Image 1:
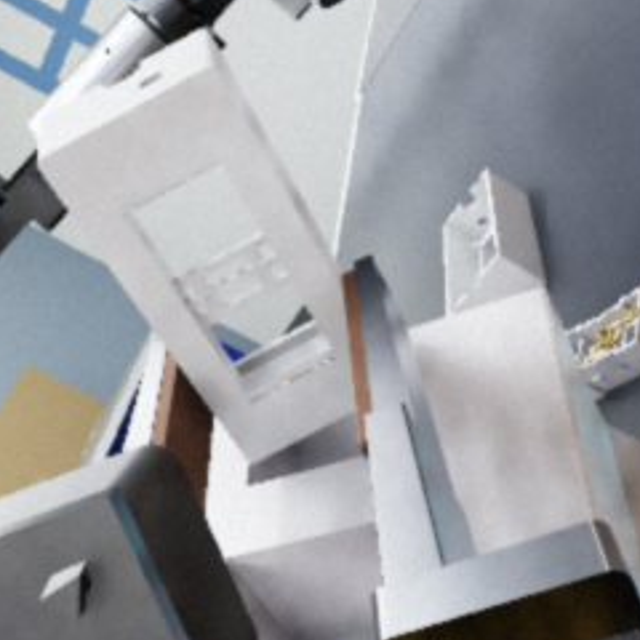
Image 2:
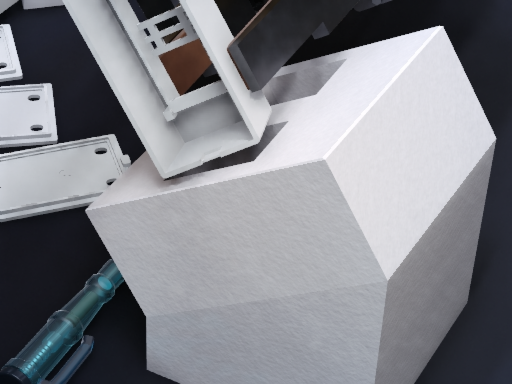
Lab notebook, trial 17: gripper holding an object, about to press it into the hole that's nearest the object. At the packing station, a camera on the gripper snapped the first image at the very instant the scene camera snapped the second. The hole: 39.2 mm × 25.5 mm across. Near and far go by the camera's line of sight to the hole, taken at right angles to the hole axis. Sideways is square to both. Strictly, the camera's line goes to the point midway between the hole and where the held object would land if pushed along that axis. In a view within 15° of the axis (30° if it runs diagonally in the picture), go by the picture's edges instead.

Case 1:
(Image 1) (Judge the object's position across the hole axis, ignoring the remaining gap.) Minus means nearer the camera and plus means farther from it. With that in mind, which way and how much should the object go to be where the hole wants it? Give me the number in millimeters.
-4.6 mm
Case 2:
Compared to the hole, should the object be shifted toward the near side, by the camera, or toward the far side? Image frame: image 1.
Toward the near side, 4.6 mm.
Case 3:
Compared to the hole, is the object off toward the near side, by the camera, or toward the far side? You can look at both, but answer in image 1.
Toward the far side, 4.6 mm.
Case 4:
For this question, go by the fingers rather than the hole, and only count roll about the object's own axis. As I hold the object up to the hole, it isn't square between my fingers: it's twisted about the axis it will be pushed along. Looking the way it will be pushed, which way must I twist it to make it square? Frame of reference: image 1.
Clockwise
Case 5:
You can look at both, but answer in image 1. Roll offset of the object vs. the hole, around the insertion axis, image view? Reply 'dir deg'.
ccw 18
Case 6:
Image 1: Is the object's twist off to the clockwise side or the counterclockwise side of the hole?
counterclockwise
